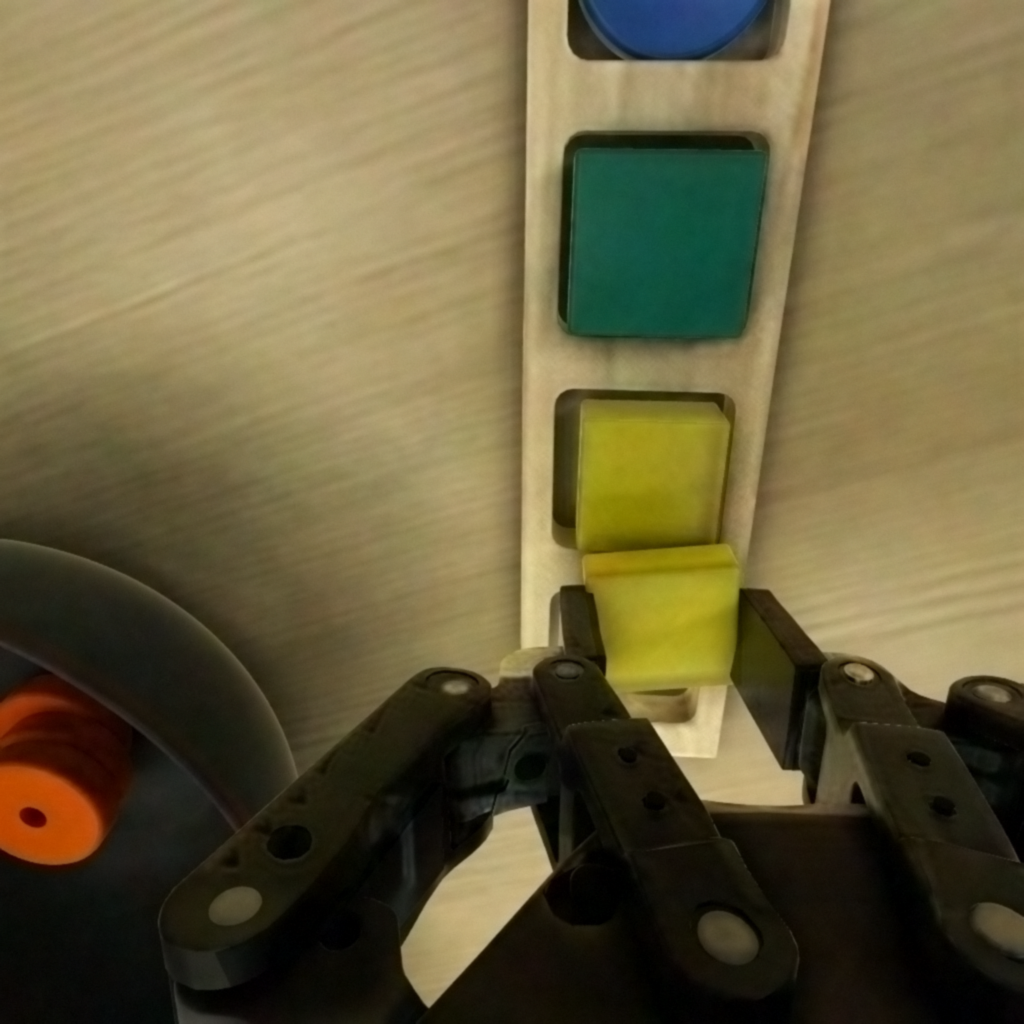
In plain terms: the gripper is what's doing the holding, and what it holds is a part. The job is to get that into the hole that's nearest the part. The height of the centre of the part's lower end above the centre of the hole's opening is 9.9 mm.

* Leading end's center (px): (656, 606)
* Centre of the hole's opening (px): (625, 659)
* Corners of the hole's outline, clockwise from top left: (549, 589), (712, 595), (695, 724), (545, 717)
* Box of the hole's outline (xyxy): [545, 589, 712, 724]
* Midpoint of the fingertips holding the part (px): (659, 625)
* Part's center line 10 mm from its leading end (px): (662, 632)
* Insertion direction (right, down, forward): [0.07, -0.40, 0.91]
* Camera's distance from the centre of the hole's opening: 19.7 cm
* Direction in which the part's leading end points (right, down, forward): [0.02, -0.46, 0.89]
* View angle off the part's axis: 36°
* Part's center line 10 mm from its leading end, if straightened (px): (661, 629)
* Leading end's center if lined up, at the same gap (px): (627, 682)
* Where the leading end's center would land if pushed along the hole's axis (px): (651, 585)
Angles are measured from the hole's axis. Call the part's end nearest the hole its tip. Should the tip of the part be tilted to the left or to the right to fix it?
The tip should be tilted to the right.
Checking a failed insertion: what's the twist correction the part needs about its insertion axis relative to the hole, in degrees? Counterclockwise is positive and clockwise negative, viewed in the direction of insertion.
-6°
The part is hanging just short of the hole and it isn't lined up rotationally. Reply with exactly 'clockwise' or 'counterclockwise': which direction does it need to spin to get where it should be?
clockwise
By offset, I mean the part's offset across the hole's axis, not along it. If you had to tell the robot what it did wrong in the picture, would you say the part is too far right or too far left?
I'd say it's too far right.
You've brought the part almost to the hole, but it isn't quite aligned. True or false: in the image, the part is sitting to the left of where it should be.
False
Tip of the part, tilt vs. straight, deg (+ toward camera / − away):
4°
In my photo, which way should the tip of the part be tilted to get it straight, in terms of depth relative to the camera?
Away from the camera
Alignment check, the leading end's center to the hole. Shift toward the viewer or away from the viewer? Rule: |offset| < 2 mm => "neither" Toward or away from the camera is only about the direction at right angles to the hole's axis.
Away
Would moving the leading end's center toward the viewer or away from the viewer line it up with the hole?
Away
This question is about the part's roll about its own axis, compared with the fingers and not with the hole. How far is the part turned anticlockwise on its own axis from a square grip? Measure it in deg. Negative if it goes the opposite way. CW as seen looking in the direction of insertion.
6
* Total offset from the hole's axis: 22 mm
